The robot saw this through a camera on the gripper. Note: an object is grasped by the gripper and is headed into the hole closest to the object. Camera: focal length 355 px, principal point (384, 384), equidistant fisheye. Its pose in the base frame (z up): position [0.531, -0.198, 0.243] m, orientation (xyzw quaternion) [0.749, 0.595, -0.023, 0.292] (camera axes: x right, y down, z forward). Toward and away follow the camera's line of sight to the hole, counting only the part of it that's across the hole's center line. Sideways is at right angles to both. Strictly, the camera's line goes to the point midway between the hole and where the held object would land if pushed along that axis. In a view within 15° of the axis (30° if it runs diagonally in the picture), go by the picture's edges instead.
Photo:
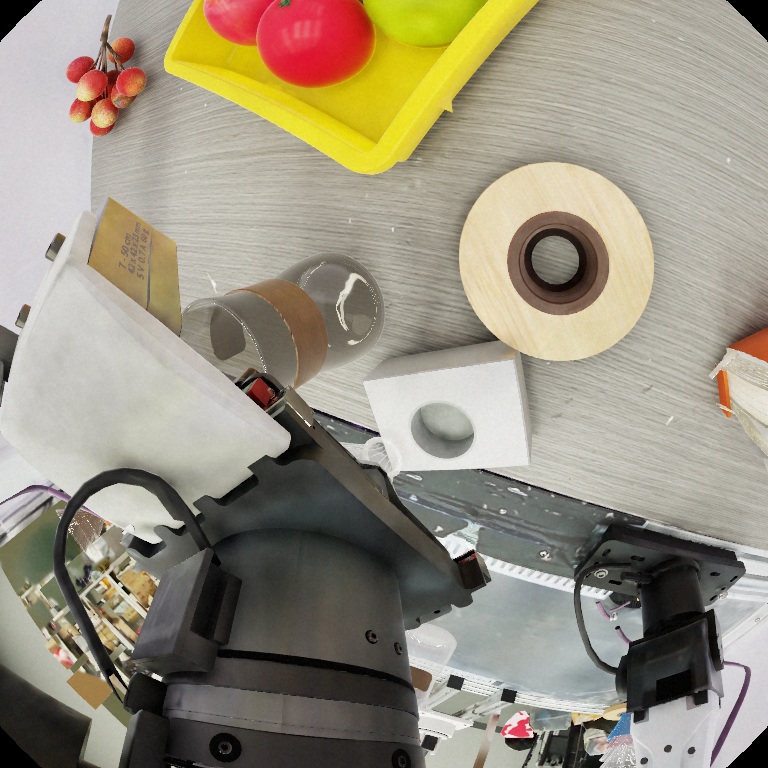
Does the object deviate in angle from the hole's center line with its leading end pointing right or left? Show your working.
Leading end at (383, 457)
10 mm back along its center line: (376, 462)
If it were straight, that would be at (377, 465)
The difference has a component of 2.3 px left
At about 1.38 px/mm, that's 2.3 / 1.38 = 1.7 mm
Its tail end leans asin(1.7 / 10) = 10° that way, so its leading end points right
=> Right
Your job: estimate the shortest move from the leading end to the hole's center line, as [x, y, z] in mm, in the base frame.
[-13.7, 47.3, 0.0]
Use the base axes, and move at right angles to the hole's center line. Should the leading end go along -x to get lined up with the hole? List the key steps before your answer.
Move right ≈ 27.3 mm, along [0.65, 0.76, 0.00]
Move farther from the camera ≈ -41.0 mm, along [0.76, -0.65, 0.00]
x: 27.3 × 0.65 + -41.0 × 0.76 = -13.4 mm
=> Yes
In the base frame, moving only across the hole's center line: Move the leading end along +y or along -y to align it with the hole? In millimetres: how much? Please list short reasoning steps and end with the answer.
Move right ≈ 27.3 mm, along [0.65, 0.76, 0.00]
Move farther from the camera ≈ -41.0 mm, along [0.76, -0.65, 0.00]
y: 27.3 × 0.76 + -41.0 × -0.65 = 47.4 mm
=> +y, 47.4 mm
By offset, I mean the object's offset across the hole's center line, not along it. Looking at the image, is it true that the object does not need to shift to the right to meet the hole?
No
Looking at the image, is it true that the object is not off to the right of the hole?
Yes
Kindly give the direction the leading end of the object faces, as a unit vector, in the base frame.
[0.17, 0.07, -0.98]
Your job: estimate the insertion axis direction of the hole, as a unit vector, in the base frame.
[0.00, 0.00, -1.00]
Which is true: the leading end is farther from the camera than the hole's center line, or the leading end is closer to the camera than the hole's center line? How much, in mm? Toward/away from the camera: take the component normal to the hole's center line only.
Farther, 41.0 mm
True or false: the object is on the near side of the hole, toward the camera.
False
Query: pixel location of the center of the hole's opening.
(441, 431)
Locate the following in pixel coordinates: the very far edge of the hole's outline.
(428, 453)
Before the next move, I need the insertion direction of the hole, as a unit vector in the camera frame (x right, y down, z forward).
[0.38, -0.41, 0.83]
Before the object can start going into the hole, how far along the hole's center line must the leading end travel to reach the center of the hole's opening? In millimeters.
8.1 mm
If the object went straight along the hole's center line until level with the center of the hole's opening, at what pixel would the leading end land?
(387, 451)
